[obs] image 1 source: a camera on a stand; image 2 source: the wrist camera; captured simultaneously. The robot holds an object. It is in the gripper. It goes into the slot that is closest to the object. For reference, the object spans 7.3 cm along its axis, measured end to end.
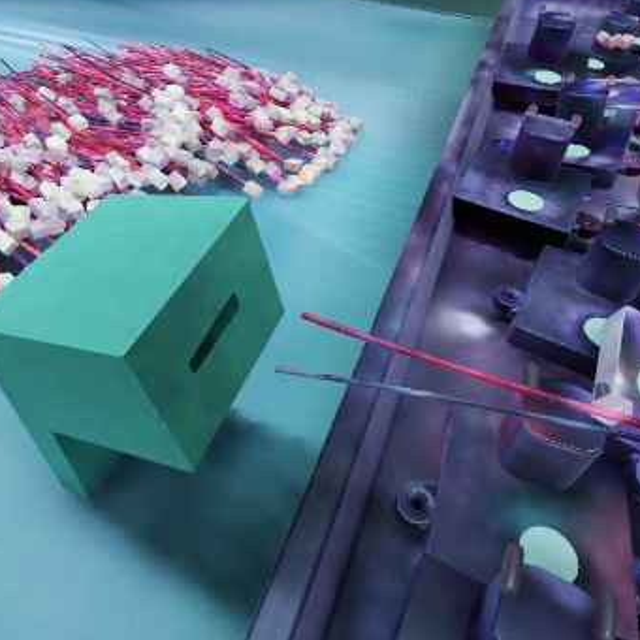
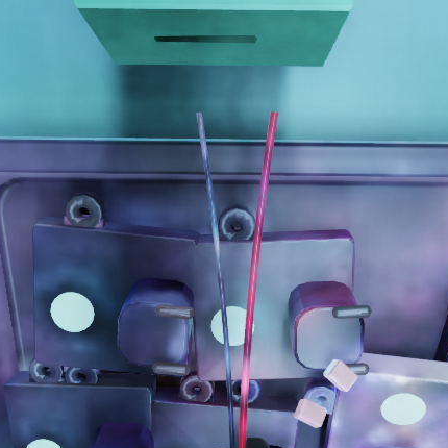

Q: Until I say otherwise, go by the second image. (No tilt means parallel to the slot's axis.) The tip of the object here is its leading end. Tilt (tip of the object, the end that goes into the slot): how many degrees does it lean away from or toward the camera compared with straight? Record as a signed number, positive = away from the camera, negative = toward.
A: -10°
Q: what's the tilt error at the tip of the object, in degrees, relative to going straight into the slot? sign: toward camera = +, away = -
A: +10°
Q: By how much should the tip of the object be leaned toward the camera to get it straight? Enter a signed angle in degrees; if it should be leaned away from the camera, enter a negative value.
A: -10°
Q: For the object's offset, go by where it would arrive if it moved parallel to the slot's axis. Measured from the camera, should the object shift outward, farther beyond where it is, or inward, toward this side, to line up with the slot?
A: Inward
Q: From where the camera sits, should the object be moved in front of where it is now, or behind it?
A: in front
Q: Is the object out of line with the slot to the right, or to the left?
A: right
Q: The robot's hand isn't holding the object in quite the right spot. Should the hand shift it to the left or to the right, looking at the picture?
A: It should shift it to the left.
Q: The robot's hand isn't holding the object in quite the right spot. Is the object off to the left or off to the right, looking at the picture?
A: It's off to the right.
